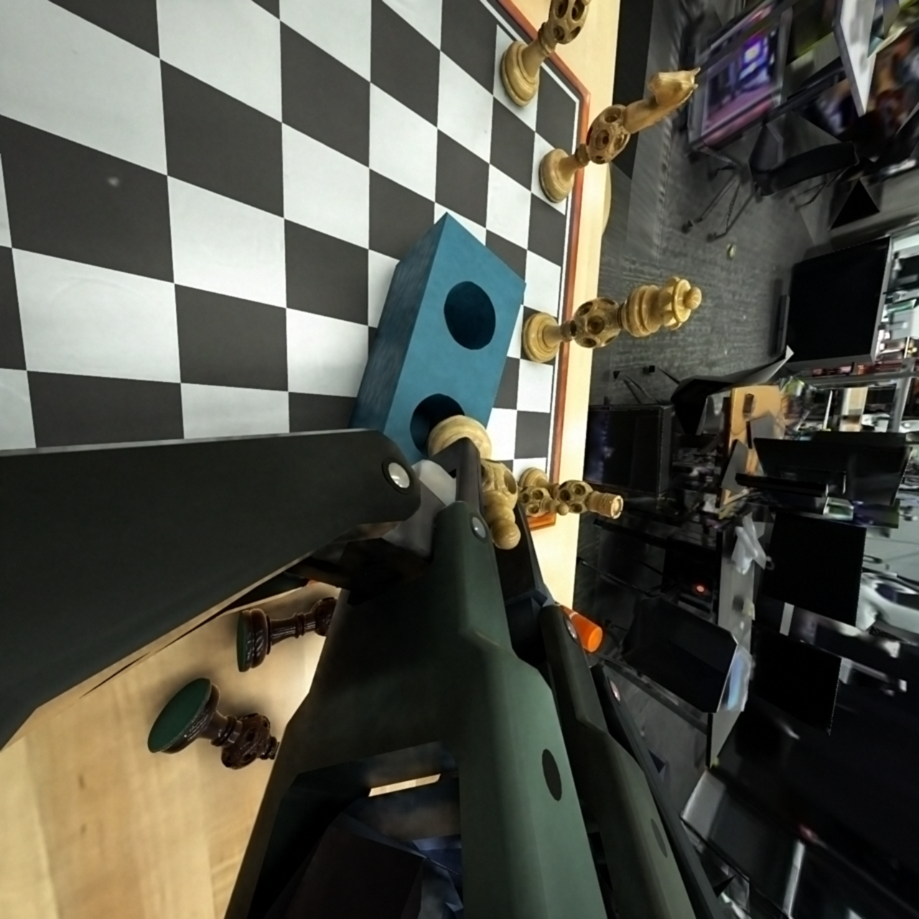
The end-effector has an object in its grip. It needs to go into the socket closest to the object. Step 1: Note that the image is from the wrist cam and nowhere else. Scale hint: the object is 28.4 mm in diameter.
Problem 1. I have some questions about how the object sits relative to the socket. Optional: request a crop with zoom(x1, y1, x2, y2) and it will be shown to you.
zoom(280, 260, 660, 640)
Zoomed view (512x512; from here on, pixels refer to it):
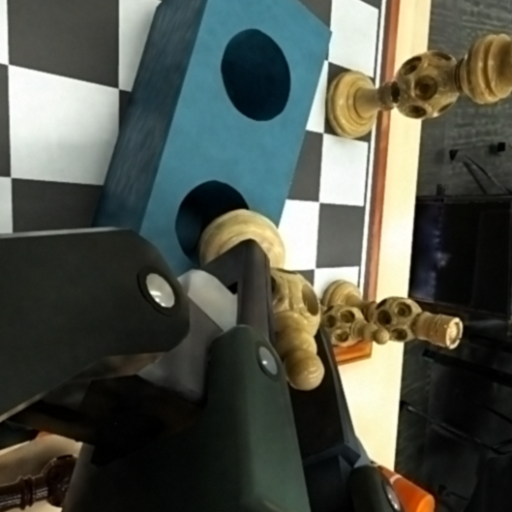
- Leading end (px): [239, 251]
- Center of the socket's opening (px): [215, 225]
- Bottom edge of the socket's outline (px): [211, 269]
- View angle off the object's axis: 22.0°
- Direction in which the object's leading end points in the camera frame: [-0.18, -0.37, 0.91]
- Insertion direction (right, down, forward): [-0.57, -0.12, 0.82]
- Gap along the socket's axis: 7.6 mm
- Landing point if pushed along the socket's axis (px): [227, 249]
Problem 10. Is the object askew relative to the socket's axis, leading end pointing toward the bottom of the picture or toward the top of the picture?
Up
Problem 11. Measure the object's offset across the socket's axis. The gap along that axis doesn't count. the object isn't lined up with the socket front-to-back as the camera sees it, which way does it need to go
forward, toward the camera
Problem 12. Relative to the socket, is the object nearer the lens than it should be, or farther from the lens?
Farther
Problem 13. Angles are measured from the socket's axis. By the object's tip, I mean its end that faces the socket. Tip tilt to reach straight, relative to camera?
21.7° toward the camera.
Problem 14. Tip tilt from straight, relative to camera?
21.7° away from the camera.
